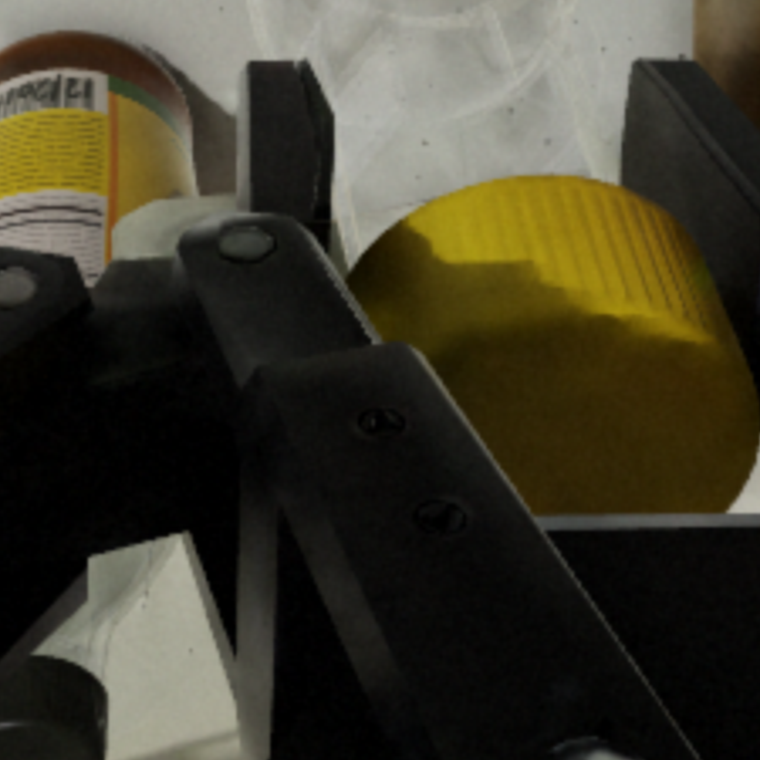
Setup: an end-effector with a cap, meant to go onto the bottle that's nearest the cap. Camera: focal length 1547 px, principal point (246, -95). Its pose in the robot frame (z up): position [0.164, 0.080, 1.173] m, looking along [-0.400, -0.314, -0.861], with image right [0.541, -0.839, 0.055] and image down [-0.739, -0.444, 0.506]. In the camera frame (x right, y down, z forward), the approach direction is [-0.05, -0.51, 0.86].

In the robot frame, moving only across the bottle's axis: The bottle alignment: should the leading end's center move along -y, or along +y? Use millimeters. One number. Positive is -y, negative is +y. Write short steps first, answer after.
Move right ≈ -0.8 mm, along [0.75, -0.66, 0.00]
Move farther from the camera ≈ -4.5 mm, along [-0.66, -0.75, 0.00]
y: -0.8 × -0.66 + -4.5 × -0.75 = 3.9 mm
Answer: -3.9
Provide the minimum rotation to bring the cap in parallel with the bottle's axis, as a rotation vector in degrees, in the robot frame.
[1, -1, 0]
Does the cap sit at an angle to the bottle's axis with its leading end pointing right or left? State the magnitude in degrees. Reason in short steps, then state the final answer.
Leading end at (519, 321)
10 mm back along its center line: (543, 406)
If it were straight, that would be at (544, 407)
The difference has a component of 0.1 px left
At about 11.72 px/mm, that's 0.1 / 11.72 = 0.0 mm
Its rear end leans asin(0.0 / 10) = 0° that way
Answer: 0 degrees
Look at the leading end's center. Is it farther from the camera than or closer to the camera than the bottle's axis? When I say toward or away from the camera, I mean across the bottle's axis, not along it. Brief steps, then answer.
Leading end at (519, 321), bottle at (478, 205)
Gap along the axis ≈ 11.2 mm
Pushed straight on, it lands at (496, 236)
Its miss has a component of 34.5 px farther from the camera
Scale that way ≈ 7.7 px/mm
Offset = 34.5 / 7.7 = 4.5 mm
Answer: farther
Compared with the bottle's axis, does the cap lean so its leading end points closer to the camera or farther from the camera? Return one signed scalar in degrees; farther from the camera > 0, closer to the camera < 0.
1
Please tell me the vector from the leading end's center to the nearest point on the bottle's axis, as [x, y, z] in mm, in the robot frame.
[2.3, 3.9, 0.0]
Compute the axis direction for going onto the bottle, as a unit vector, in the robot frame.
[0.00, 0.00, -1.00]
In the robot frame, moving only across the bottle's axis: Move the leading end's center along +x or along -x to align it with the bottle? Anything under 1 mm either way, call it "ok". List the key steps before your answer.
Move right ≈ -0.8 mm, along [0.75, -0.66, 0.00]
Move farther from the camera ≈ -4.5 mm, along [-0.66, -0.75, 0.00]
x: -0.8 × 0.75 + -4.5 × -0.66 = 2.4 mm
Answer: +x
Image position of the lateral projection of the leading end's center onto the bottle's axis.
(501, 289)
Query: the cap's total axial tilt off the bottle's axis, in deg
1 degree
